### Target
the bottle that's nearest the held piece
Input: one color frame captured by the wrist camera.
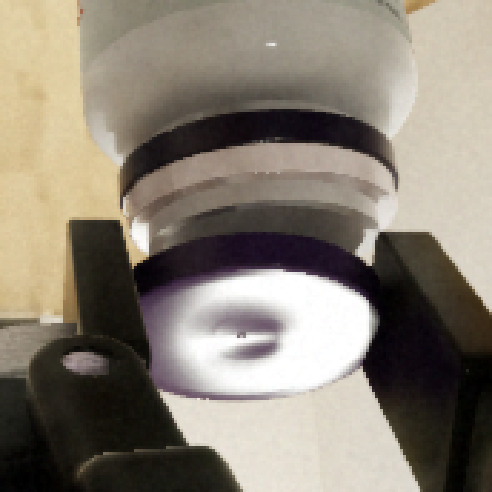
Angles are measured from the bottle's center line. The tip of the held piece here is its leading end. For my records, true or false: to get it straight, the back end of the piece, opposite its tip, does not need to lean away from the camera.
False

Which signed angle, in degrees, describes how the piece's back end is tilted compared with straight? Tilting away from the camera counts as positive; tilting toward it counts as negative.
-12°

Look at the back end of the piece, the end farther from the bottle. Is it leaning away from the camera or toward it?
Toward it

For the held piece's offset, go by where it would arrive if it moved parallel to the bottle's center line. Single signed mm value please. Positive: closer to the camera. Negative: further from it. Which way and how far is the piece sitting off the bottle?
-2.2

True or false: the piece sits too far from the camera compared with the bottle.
True

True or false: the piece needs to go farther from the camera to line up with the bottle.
False

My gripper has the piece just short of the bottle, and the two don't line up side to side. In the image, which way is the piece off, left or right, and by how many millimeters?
Left, 3.5 mm

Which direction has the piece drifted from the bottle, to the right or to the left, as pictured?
It has drifted to the left.

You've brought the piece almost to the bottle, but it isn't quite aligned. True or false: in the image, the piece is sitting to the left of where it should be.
True
